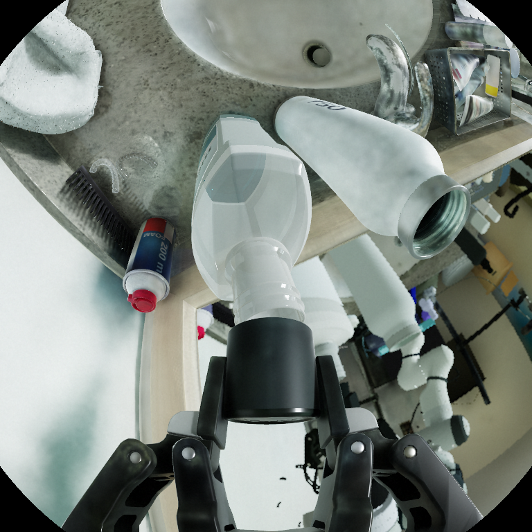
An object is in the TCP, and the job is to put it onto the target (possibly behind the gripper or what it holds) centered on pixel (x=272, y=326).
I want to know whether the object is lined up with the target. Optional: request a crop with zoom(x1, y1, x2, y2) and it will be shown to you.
zoom(140, 280, 340, 480)
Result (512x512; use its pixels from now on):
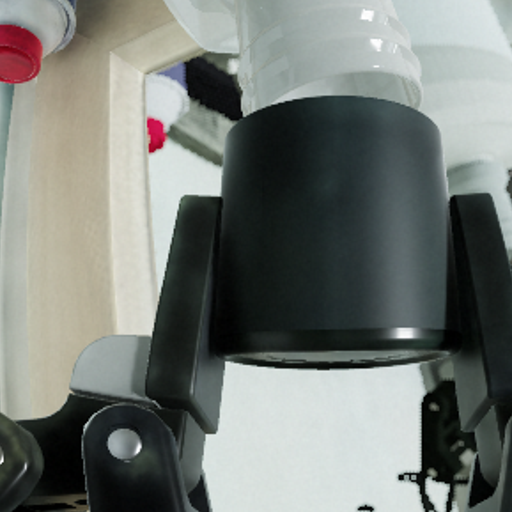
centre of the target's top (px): (338, 120)
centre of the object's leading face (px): (333, 148)
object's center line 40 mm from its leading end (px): (336, 357)
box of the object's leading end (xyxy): [224, 93, 440, 187]
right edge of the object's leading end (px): (441, 139)
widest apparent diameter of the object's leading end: 216 px
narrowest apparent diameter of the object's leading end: 94 px
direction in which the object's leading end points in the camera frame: [-0.01, -0.72, 0.69]
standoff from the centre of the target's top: 4.8 mm
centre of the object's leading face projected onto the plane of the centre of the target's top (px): (327, 127)
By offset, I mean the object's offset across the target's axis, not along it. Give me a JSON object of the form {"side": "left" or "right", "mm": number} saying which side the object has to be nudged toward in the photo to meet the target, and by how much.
{"side": "right", "mm": 2.4}
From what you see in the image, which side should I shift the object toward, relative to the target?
The right
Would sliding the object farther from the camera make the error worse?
Yes
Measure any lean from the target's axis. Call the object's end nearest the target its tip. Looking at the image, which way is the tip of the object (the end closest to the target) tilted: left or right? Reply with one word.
right
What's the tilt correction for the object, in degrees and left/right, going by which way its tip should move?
11° left
